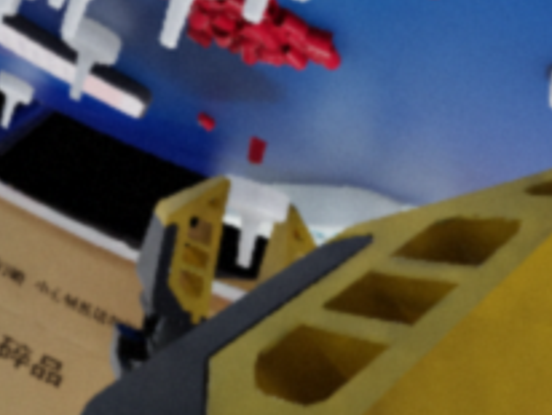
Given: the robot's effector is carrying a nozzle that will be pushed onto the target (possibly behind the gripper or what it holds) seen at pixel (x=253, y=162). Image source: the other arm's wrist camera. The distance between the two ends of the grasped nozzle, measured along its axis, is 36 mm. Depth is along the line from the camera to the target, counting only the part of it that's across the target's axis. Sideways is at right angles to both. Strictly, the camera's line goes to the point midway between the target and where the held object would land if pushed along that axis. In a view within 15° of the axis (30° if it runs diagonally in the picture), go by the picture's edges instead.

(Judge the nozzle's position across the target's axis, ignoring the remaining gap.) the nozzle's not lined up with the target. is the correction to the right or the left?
to the left
